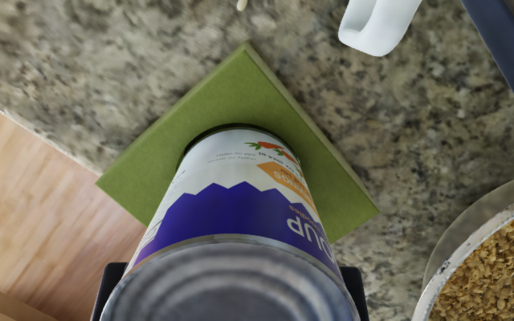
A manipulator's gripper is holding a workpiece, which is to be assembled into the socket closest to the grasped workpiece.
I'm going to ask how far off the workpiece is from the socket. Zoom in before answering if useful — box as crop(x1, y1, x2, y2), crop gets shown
crop(60, 31, 350, 321)
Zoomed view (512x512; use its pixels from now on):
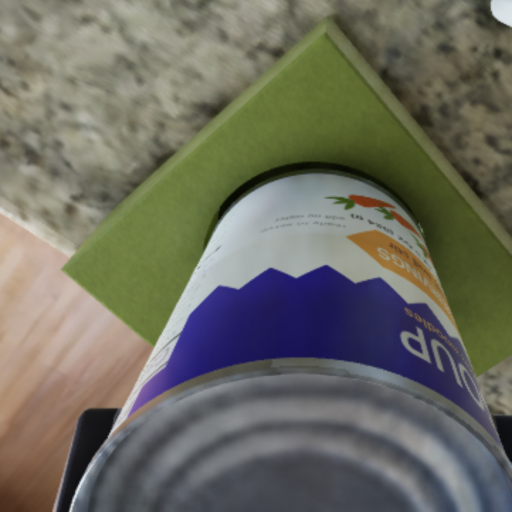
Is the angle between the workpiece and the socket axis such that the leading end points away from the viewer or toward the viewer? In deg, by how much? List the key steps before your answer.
If it were straight, the workpiece would be seen about 29° from end-on
It's seen about 24° from end-on
Its rear end leans 29 - 24 = 5° toward the viewer, so its leading end points away from the viewer
Answer: 5 deg away
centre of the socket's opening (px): (315, 269)
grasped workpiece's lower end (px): (318, 279)
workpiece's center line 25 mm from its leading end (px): (316, 315)
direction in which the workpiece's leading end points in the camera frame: [-0.02, -0.34, 0.94]
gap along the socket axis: 5.5 mm
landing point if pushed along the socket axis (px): (318, 271)
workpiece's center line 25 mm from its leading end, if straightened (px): (315, 321)
